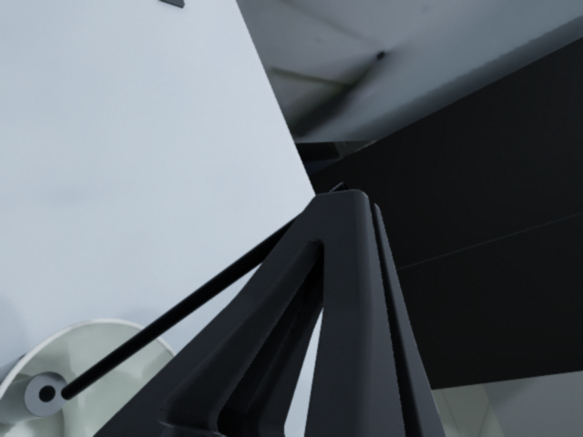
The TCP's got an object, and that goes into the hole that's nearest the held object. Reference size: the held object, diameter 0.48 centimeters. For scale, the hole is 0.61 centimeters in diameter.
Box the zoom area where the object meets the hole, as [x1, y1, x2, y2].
[0, 247, 190, 437]
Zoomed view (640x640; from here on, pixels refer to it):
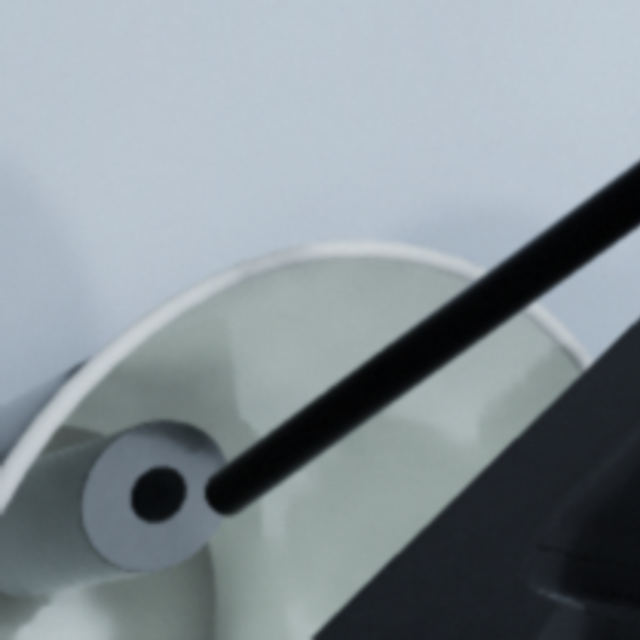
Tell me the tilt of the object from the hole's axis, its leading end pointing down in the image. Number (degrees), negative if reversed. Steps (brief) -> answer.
Leading end at (227, 492)
50 mm back along its center line: (558, 252)
If it were straight, that would be at (511, 423)
The difference has a component of 159.6 px up in the image
At about 11.82 px/mm, that's 159.6 / 11.82 = 13.5 mm
Its tail end leans asin(13.5 / 50) = 16° that way, so its leading end points down in the image
Answer: 16
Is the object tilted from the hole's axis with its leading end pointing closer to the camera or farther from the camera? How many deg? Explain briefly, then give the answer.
Leading end at (227, 492)
50 mm back along its center line: (558, 252)
If it were straight, that would be at (511, 423)
The difference has a component of 92.8 px farther from the camera
At about 10.01 px/mm, that's 92.8 / 10.01 = 9.3 mm
Its tail end leans asin(9.3 / 50) = 11° that way, so its leading end points closer to the camera
Answer: 11 degrees closer
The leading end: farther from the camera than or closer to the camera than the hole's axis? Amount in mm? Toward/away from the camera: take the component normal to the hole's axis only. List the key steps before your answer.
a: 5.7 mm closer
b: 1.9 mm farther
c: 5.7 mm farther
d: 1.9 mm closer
Leading end at (227, 492), hole at (158, 494)
Gap along the axis ≈ 28.9 mm
Pushed straight in, it lands at (107, 522)
Its miss has a component of 54.6 px closer to the camera
Scale that way ≈ 9.63 px/mm
Offset = 54.6 / 9.63 = 5.7 mm
Answer: a
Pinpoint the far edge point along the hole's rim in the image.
(186, 487)
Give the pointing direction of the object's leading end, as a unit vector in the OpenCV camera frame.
[-0.76, 0.56, 0.31]
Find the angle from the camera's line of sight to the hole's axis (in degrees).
23
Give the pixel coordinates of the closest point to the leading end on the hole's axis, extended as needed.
(280, 463)
